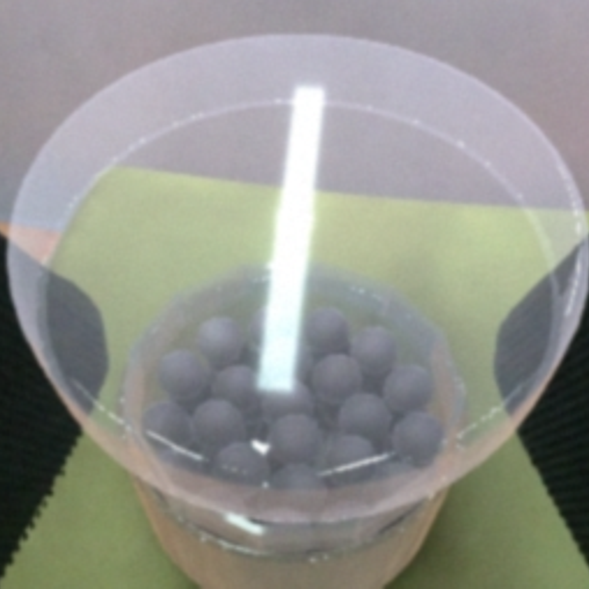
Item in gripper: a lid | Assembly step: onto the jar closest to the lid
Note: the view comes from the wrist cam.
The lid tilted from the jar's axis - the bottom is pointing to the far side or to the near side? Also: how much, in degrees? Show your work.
Bottom at (299, 264)
10 mm back along its center line: (298, 205)
If it were straight, that would be at (301, 198)
The difference has a component of 6.9 px to the near side
At about 6.42 px/mm, that's 6.9 / 6.42 = 1.1 mm
Its top leans asin(1.1 / 10) = 6° that way, so its bottom points to the far side
Final answer: far side, 6°

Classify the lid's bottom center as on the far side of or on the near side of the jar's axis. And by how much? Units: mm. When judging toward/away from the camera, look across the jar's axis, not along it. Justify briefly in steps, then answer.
Bottom at (299, 264), jar at (292, 379)
Gap along the axis ≈ 34.2 mm
Pushed straight on, it lands at (294, 417)
Its miss has a component of 37.6 px to the near side
Scale that way ≈ 5.39 px/mm
Offset = 37.6 / 5.39 = 7.0 mm
Final answer: near side, 7.0 mm

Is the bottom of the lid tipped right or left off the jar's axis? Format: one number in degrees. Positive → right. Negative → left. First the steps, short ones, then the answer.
Bottom at (299, 264)
10 mm back along its center line: (298, 205)
If it were straight, that would be at (301, 198)
The difference has a component of 2.4 px left
At about 9.83 px/mm, that's 2.4 / 9.83 = 0.2 mm
Its top leans asin(0.2 / 10) = 1° that way, so its bottom points right
Final answer: 1
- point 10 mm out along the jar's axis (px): (293, 342)
